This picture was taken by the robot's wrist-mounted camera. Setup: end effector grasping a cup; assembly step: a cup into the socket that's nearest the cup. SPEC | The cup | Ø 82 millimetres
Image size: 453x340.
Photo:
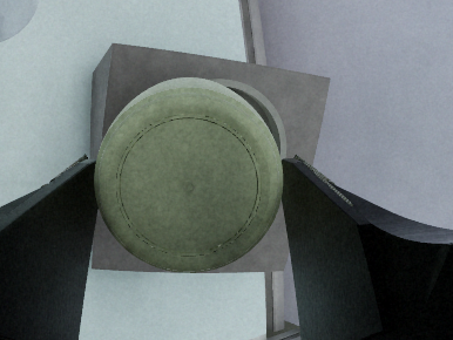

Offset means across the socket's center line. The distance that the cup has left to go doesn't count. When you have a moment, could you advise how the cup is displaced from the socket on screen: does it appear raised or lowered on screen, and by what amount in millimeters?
Raised, 6.8 mm

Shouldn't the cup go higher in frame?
No

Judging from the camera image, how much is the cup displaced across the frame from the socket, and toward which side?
19.1 mm toward the left

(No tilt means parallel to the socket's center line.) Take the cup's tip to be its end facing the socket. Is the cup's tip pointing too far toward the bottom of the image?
Yes

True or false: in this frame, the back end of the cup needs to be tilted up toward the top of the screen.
False

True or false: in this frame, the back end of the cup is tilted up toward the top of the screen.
True

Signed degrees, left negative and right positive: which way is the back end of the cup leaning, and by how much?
-12°

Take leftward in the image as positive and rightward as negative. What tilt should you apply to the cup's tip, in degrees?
12°
